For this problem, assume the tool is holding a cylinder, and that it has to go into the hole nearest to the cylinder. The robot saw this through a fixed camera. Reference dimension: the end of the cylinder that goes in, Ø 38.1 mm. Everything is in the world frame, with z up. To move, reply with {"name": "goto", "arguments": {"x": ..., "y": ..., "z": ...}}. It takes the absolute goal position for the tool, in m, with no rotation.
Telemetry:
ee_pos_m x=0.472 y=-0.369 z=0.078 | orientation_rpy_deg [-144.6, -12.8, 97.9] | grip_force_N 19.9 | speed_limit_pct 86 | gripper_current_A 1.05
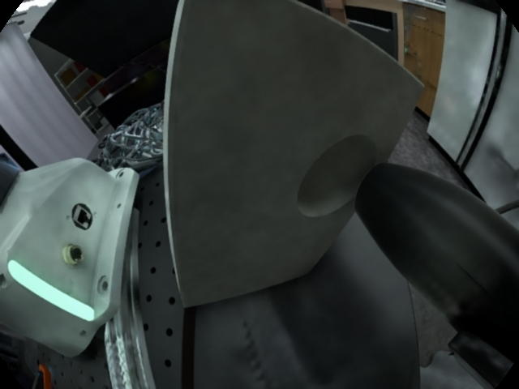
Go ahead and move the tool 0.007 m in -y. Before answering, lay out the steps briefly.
Now at x=0.472 y=-0.369 z=0.078
Move by x=0.000 y=-0.007 z=0.000
x: 0.472 + 0.000 = 0.472
y: -0.369 - 0.007 = -0.376
z: 0.078 + 0.000 = 0.078
Answer: {"name": "goto", "arguments": {"x": 0.472, "y": -0.376, "z": 0.078}}
